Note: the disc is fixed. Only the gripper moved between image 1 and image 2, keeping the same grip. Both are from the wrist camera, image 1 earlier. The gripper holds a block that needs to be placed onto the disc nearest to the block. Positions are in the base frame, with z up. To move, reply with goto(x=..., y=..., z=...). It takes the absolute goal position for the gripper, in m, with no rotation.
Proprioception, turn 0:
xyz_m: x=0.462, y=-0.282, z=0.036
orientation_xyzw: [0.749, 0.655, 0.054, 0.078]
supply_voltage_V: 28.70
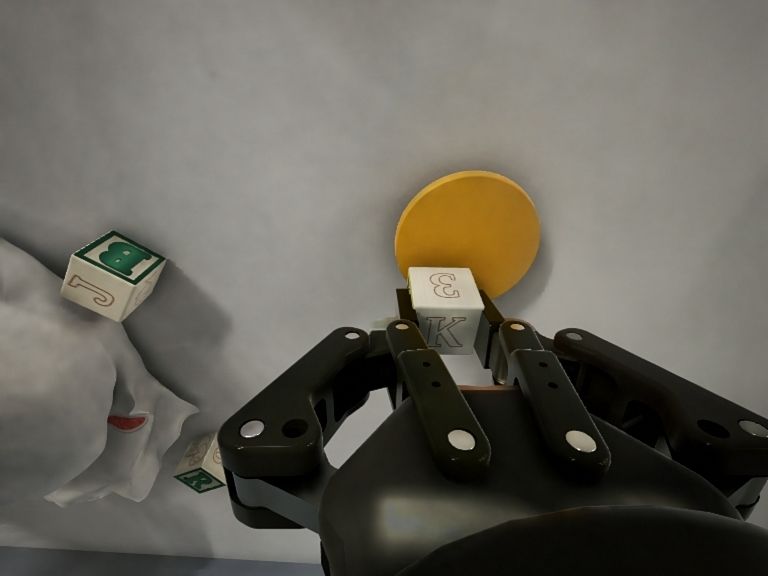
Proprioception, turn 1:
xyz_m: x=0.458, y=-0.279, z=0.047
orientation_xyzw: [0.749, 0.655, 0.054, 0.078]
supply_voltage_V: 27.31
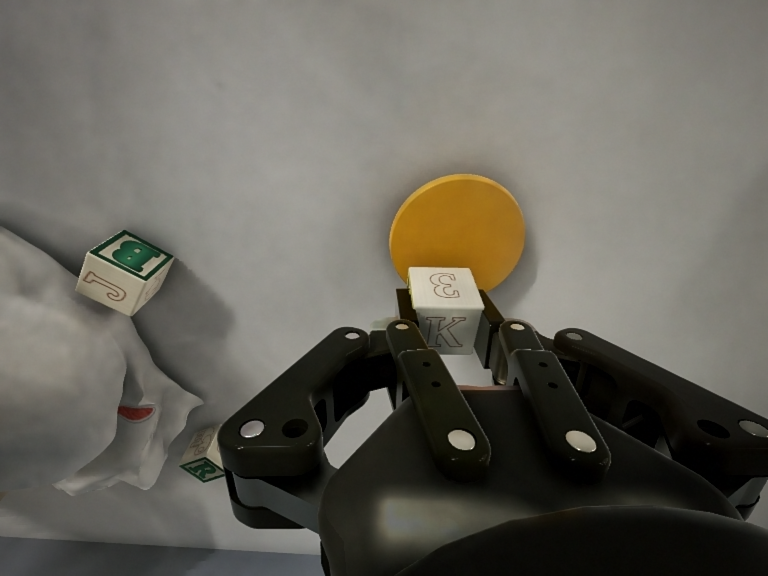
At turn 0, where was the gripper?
x=0.462, y=-0.282, z=0.036

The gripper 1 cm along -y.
goto(x=0.458, y=-0.289, z=0.047)
